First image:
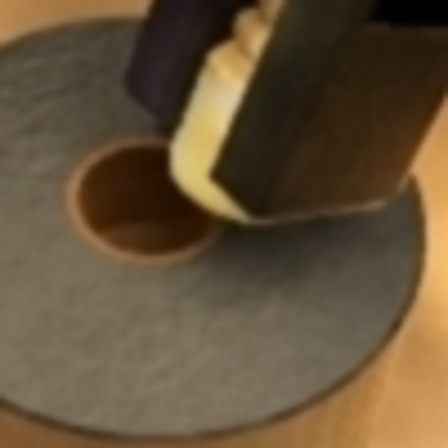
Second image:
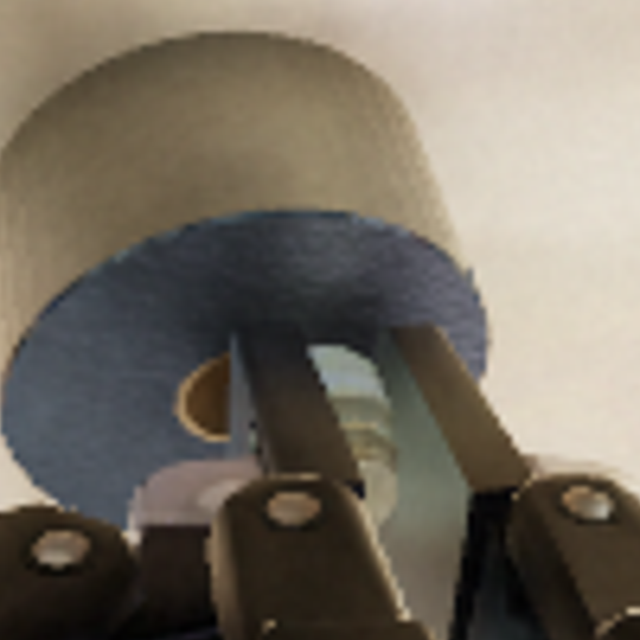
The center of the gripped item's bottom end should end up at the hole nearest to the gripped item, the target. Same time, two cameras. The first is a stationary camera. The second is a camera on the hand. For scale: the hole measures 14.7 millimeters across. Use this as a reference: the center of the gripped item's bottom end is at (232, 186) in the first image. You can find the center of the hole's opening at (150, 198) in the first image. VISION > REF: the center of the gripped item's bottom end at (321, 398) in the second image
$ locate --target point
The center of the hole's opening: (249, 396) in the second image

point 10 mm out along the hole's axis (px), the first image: (155, 128)
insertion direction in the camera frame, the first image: [-0.19, 0.68, 0.71]
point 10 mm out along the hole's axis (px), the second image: (264, 466)
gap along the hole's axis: 4.9 mm
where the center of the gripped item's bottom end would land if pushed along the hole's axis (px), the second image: (312, 364)
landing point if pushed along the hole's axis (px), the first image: (228, 219)
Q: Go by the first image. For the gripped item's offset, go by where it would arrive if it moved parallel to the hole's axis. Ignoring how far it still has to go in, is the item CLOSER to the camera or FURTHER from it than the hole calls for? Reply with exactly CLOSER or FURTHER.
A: CLOSER
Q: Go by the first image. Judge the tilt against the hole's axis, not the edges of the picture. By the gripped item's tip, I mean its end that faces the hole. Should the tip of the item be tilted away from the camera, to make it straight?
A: Yes
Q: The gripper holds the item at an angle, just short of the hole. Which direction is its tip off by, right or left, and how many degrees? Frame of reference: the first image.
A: Left, 14 degrees
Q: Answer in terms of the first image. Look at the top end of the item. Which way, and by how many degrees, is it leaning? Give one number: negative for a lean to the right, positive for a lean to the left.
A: -14°
